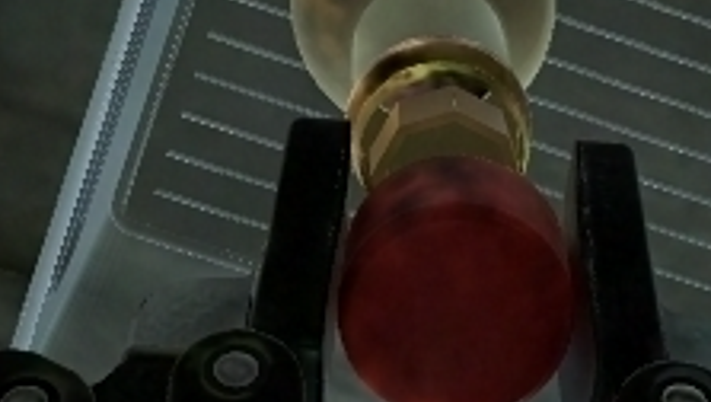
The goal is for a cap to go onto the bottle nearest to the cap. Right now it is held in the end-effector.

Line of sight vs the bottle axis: 22 deg
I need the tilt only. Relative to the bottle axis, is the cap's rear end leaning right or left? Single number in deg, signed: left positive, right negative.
1
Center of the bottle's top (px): (446, 182)
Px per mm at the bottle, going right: 7.8
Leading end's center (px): (455, 260)
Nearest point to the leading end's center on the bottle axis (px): (458, 288)
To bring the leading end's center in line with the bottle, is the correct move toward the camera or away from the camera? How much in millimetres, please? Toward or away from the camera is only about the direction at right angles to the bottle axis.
Away, 3.4 mm
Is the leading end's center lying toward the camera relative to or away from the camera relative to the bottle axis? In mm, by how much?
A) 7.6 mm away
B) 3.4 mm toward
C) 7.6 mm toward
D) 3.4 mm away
B
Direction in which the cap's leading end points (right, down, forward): [-0.01, -0.27, 0.96]
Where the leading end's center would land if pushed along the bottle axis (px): (443, 157)
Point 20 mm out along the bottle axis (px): (454, 247)
